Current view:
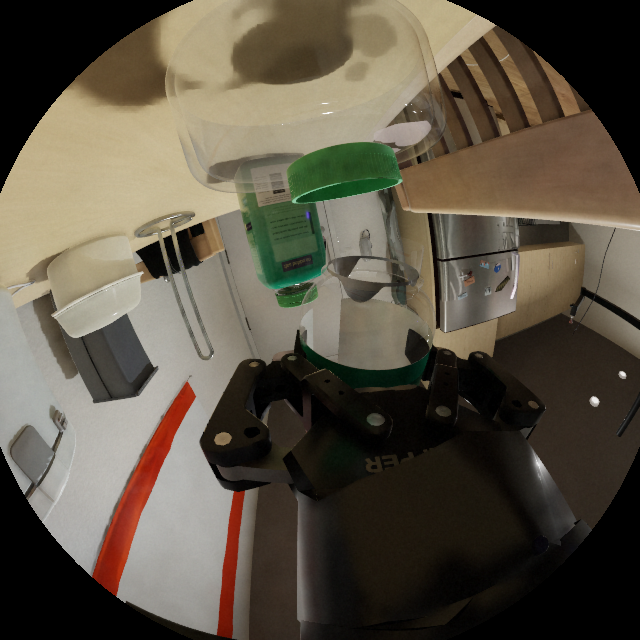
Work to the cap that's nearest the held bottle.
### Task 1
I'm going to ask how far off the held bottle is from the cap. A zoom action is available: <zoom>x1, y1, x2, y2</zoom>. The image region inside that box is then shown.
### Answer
<zoom>110, 110, 490, 490</zoom>
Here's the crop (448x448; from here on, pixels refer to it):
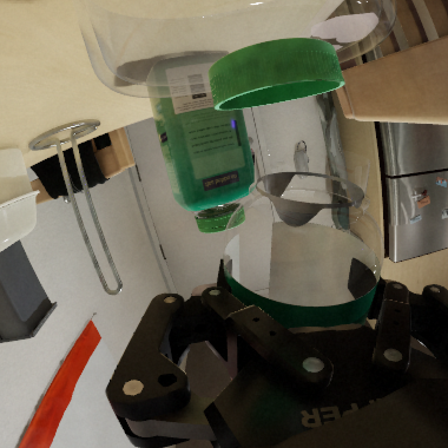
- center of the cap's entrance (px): [279, 94]
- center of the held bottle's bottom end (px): [312, 153]
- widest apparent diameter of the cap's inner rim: 124 px
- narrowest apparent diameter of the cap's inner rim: 17 px
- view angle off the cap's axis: 82°
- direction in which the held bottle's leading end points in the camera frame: [0.00, -0.87, -0.49]
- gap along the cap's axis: 29 mm
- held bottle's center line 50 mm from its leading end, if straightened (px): [326, 256]
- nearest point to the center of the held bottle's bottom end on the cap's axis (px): [291, 155]
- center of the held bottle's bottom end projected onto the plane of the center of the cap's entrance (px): [300, 88]
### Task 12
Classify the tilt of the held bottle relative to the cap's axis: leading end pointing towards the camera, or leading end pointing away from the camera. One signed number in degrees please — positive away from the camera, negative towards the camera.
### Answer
-5
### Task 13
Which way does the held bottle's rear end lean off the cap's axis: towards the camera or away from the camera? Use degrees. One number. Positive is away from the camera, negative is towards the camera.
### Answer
5
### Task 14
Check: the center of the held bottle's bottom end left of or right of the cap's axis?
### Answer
right
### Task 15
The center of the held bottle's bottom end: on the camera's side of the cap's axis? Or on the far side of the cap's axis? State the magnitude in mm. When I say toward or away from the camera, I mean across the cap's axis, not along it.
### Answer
Can't tell exactly from this view: somewhere between 15 mm to the camera's side and 2 mm to the far side. I'd look again from closer, or from another side.
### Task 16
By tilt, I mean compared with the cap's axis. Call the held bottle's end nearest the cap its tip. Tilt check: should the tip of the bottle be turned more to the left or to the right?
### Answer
left
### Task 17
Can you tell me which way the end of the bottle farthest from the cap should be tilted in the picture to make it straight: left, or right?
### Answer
Right
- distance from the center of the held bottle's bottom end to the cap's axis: 12 mm
